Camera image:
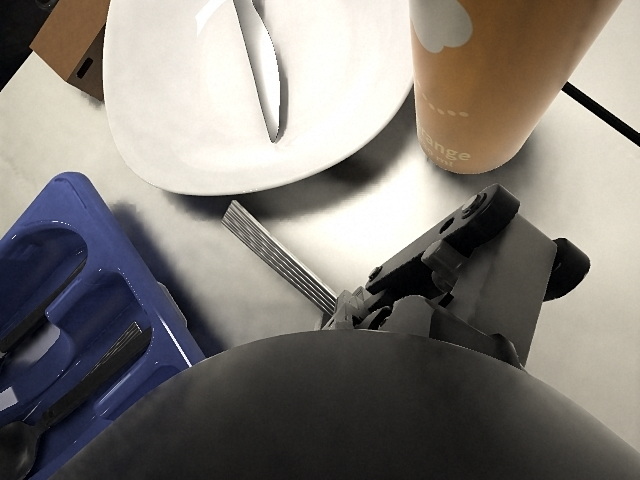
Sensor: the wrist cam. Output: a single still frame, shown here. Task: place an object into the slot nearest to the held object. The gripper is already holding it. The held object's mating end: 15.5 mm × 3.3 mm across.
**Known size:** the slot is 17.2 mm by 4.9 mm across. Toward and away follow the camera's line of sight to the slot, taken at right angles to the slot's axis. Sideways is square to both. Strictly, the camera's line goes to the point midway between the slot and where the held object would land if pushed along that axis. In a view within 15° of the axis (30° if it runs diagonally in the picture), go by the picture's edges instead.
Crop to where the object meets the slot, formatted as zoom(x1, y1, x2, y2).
zoom(10, 0, 340, 330)
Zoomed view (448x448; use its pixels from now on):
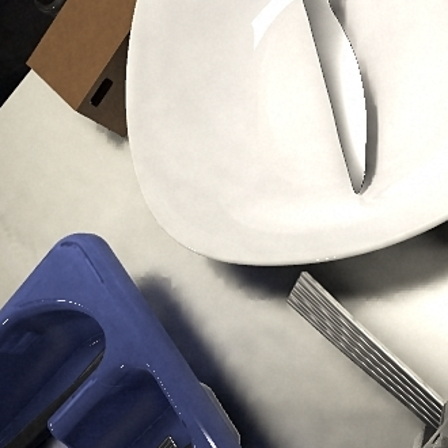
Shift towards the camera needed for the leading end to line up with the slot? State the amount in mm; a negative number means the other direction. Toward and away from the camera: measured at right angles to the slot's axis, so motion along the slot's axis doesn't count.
-6.8
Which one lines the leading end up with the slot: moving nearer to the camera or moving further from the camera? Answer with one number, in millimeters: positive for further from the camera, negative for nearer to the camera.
6.8
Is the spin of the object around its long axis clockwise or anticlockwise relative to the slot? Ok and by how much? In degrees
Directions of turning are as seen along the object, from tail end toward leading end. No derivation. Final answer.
anticlockwise, 11°
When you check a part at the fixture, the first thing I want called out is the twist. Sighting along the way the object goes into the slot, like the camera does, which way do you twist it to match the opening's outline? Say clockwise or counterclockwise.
clockwise
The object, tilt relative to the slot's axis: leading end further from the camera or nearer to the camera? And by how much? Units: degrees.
further, 3°
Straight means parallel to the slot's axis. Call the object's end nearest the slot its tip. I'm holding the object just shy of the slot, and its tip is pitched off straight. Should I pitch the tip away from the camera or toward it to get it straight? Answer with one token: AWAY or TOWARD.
TOWARD
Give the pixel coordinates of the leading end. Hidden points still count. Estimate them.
[295, 285]
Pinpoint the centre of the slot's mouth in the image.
[101, 92]
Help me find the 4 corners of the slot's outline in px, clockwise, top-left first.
[105, 76], [114, 82], [97, 107], [88, 102]
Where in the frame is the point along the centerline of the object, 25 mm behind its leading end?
[333, 320]
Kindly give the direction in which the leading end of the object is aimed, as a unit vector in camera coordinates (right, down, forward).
[-0.71, -0.60, 0.36]
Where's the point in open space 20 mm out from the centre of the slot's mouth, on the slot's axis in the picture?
[120, 109]
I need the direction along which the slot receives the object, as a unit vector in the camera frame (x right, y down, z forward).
[-0.72, -0.62, 0.30]
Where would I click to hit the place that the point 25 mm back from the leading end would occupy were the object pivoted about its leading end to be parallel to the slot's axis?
[334, 322]
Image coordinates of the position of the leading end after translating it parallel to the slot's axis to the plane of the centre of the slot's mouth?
[84, 89]
